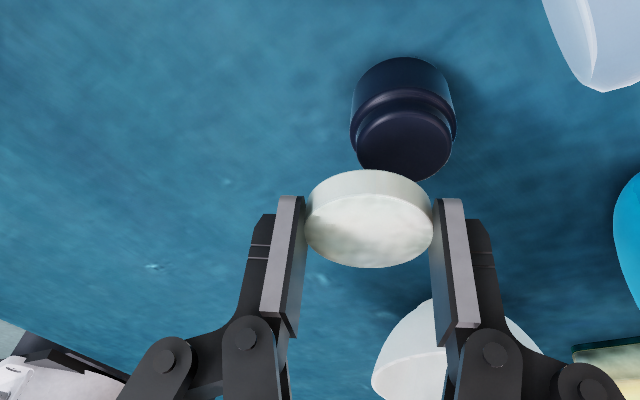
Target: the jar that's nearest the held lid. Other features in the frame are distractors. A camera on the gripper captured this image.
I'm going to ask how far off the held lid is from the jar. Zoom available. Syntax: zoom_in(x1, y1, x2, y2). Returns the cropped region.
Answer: zoom_in(260, 20, 530, 290)
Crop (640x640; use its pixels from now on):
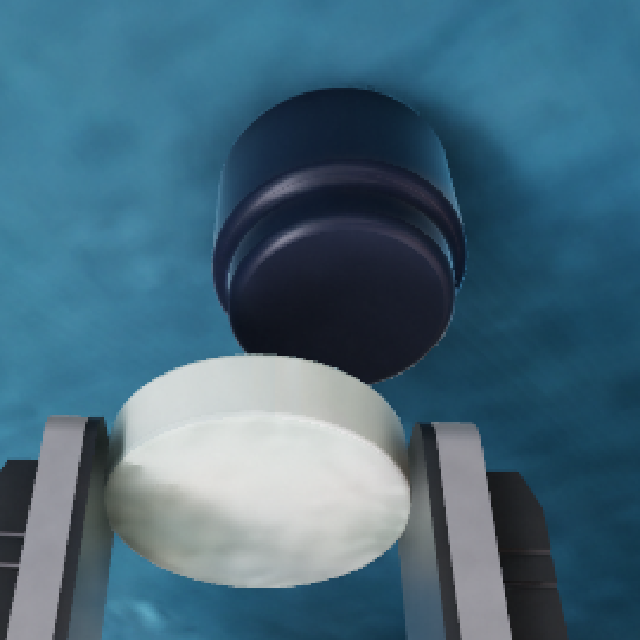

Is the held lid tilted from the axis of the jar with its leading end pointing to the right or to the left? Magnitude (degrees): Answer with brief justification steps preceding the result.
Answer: Leading end at (254, 451)
10 mm back along its center line: (254, 512)
If it were straight, that would be at (253, 509)
The difference has a component of 0.2 px to the right
At about 7.73 px/mm, that's 0.2 / 7.73 = 0.0 mm
Its back end leans asin(0.0 / 10) = 0° that way
So: 0 degrees

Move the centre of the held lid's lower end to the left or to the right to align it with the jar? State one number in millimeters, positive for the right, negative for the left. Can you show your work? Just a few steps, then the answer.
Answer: Leading end at (254, 451), jar at (339, 314)
Gap along the axis ≈ 27.1 mm
Pushed straight on, it lands at (257, 322)
Its miss has a component of 82.3 px to the left
Scale that way ≈ 6.54 px/mm
Offset = 82.3 / 6.54 = 12.6 mm
So: 12.6

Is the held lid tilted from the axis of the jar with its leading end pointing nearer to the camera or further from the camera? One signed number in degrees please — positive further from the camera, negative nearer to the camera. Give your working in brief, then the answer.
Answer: If it were straight, the held lid would be seen about 48° from end-on
It's seen about 53° from end-on
Its back end leans 53 - 48 = 5° further from the camera, so its leading end points nearer to the camera
So: -5

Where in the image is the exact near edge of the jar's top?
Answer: (341, 219)

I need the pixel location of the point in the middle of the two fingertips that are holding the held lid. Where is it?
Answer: (255, 492)

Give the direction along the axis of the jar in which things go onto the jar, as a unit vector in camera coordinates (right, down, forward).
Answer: [0.10, -0.73, 0.68]

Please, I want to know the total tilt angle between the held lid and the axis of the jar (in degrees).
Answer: 4
